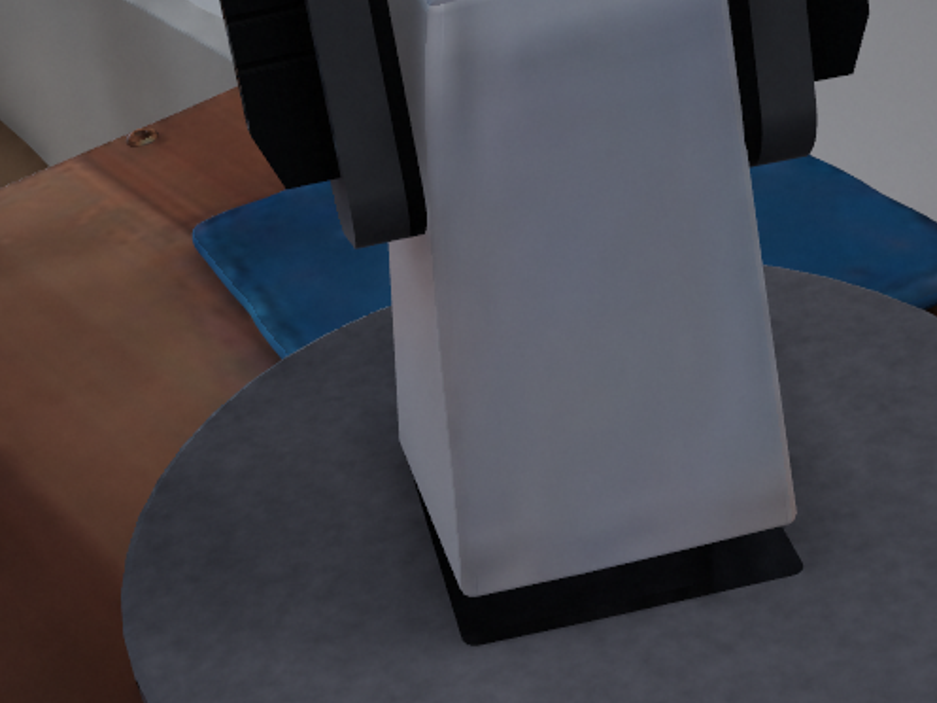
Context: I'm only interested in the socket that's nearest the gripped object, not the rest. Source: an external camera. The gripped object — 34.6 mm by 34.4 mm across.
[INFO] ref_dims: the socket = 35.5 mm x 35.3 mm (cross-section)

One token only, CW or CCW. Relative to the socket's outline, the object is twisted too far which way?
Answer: CCW
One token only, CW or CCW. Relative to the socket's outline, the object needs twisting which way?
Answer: CW
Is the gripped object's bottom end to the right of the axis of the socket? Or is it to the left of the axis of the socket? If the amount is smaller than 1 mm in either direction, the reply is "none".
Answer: none
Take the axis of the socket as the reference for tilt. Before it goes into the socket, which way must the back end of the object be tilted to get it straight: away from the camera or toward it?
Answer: The back end must be tilted 7° toward the camera.
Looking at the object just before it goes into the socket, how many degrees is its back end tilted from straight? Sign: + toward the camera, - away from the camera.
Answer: -7°
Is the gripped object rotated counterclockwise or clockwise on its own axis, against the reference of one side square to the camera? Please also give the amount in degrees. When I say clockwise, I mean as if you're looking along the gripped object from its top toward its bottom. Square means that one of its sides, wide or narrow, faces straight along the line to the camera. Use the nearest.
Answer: counterclockwise, 13°
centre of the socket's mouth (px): (591, 505)
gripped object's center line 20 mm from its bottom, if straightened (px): (569, 322)
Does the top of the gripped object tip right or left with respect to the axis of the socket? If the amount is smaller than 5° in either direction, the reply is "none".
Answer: none
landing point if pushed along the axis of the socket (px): (587, 507)
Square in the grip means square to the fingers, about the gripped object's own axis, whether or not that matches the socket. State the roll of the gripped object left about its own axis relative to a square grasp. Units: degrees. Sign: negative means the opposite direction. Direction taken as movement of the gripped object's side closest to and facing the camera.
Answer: -2
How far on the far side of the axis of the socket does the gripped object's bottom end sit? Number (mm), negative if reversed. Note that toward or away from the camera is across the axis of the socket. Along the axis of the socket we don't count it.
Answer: -0.3
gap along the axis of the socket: 3.7 mm
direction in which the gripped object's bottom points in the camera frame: [0.15, 0.83, 0.53]
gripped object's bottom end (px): (585, 481)
